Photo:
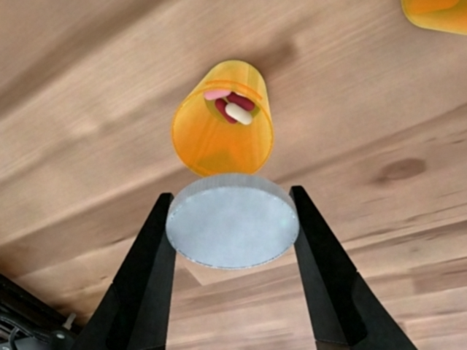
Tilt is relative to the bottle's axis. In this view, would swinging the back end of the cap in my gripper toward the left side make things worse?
No

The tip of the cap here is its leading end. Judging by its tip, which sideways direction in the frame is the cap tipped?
Left

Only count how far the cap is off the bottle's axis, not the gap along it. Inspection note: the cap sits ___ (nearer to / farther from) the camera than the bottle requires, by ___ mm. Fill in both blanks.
Farther from, 19 mm

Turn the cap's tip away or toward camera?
away

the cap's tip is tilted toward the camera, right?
yes

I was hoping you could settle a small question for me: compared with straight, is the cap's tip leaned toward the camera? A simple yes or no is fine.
Yes

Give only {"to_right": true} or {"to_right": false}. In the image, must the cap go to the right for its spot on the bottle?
{"to_right": false}

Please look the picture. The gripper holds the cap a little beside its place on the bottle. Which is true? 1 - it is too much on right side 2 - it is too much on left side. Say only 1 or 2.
1
